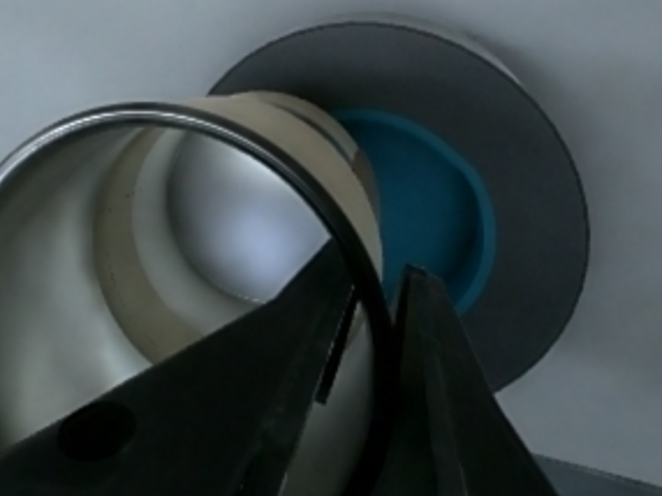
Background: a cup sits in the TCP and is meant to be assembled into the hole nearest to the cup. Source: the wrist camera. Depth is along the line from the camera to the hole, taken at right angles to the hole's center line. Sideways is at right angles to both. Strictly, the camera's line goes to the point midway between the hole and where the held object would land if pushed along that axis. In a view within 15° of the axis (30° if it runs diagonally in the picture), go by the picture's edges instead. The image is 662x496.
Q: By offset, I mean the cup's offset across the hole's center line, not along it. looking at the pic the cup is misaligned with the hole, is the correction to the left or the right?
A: to the right
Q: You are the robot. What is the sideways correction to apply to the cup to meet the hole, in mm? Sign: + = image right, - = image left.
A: +30.2 mm
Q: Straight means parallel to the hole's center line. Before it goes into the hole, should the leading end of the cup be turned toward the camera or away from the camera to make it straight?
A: toward
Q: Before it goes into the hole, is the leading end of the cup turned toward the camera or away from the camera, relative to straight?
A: away
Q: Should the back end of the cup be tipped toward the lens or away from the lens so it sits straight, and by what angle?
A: Away from the lens, 8°
